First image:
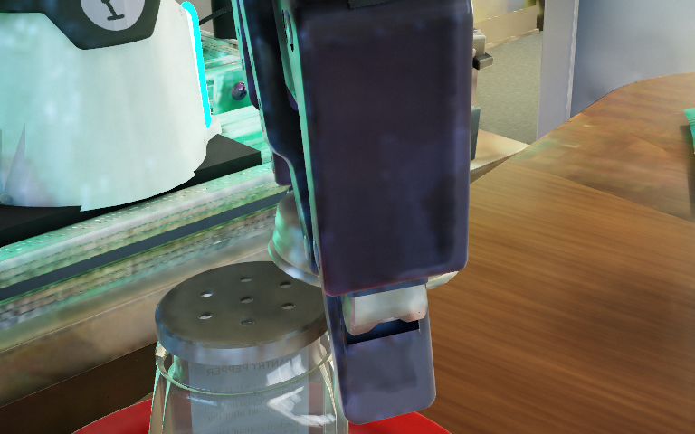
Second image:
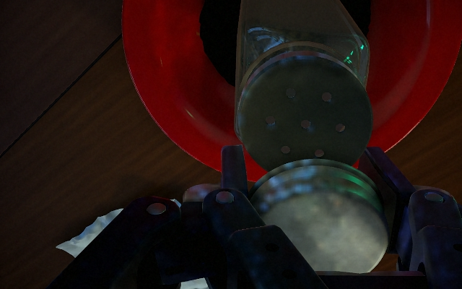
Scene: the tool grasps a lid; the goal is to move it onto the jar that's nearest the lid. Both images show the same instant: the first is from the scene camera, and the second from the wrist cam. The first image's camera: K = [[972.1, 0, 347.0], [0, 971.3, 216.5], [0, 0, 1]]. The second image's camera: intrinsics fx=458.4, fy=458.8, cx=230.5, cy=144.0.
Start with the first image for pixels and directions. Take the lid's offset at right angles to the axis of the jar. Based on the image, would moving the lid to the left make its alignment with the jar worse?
No
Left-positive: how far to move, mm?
28 mm
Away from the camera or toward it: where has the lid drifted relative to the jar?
Away from it
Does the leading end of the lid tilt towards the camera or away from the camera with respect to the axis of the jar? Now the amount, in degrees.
Towards, 3 degrees
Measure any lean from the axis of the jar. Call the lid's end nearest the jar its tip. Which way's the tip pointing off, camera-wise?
Toward the camera.
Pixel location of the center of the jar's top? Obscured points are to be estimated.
(247,299)
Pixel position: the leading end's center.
(365,255)
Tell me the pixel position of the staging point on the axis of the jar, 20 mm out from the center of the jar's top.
(241,221)
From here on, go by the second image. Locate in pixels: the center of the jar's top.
(305,125)
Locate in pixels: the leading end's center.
(312,215)
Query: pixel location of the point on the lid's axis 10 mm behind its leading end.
(317,239)
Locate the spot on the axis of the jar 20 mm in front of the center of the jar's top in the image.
(314,157)
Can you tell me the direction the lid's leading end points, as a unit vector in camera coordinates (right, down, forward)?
[-0.01, -0.59, 0.81]
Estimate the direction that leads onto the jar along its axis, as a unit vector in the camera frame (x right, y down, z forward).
[0.02, -0.47, 0.88]
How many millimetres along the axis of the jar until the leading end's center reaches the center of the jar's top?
6 mm
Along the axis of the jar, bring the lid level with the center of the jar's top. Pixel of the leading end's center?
(310,205)
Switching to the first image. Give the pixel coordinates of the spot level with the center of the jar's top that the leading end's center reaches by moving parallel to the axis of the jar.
(365,276)
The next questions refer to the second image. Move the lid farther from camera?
No
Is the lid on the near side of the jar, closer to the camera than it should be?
No
